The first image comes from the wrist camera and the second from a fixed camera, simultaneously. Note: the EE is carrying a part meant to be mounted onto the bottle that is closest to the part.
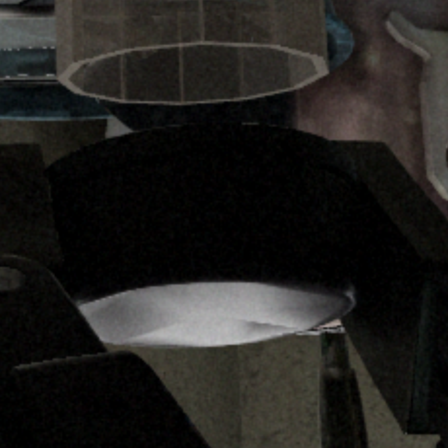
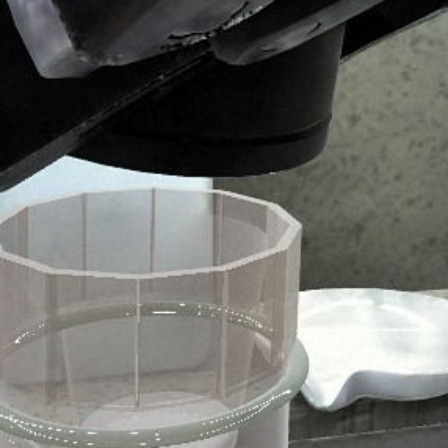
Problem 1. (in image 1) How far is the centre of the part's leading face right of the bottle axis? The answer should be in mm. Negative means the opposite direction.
-1

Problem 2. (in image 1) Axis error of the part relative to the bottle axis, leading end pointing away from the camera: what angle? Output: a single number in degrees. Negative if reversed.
+11.3

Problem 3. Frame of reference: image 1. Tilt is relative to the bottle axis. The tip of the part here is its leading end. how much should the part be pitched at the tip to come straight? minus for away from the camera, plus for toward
+11.3°

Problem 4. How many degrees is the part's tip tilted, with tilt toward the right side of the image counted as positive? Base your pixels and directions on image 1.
-3.1°

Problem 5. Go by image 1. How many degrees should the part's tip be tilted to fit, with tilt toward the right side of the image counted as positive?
3.1°

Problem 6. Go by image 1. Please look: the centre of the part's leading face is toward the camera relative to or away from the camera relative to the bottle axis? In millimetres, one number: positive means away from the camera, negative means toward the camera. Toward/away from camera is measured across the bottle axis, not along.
0
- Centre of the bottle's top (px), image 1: [191, 76]
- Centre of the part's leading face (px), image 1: [191, 182]
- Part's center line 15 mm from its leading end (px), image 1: [202, 294]
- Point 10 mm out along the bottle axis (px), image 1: [194, 150]
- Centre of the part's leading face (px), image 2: [151, 107]
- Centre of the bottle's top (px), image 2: [147, 226]
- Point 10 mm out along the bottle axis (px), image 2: [149, 143]
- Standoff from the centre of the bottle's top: 14 mm
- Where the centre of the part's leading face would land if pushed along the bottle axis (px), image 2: [148, 224]
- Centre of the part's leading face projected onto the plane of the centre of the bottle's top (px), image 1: [187, 76]

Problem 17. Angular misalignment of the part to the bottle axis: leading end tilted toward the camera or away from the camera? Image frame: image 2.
Away

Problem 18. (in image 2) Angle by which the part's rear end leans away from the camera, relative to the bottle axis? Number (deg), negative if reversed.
-8.0

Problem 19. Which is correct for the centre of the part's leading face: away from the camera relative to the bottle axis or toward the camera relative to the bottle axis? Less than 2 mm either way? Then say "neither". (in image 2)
neither
